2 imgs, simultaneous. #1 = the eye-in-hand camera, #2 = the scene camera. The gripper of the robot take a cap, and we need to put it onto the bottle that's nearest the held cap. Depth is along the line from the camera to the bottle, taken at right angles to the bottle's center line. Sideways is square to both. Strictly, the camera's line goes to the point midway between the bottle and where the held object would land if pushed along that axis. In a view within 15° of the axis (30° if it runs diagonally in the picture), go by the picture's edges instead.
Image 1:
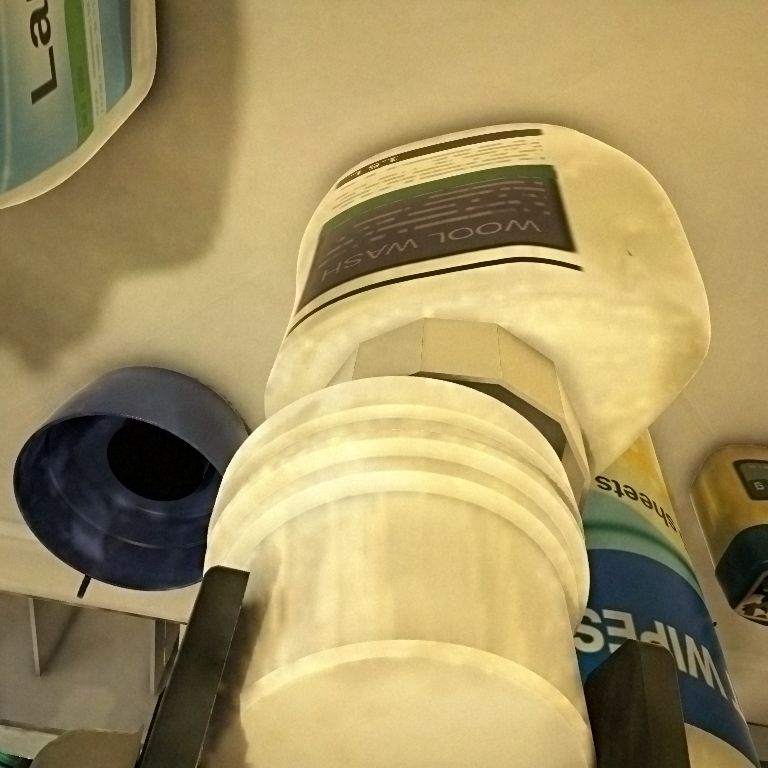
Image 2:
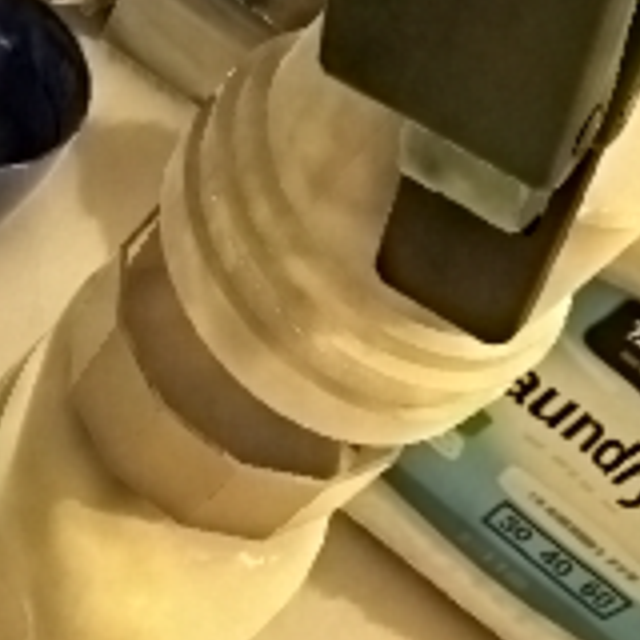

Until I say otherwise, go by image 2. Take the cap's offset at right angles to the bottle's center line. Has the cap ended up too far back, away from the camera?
Yes
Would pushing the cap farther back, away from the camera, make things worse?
Yes
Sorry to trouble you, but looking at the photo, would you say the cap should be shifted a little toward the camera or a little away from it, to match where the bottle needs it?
toward
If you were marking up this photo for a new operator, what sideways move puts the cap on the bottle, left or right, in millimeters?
Left, 1 mm
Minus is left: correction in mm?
-1 mm
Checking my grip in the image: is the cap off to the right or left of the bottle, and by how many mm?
Right, 1 mm
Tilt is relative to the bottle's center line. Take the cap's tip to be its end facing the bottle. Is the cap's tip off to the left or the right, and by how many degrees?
The left, 3°
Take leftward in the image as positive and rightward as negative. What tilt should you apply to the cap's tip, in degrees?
-3°
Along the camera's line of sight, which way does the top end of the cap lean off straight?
Toward the camera
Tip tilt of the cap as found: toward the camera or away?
As found, the tip is tilted 4° away from the camera.
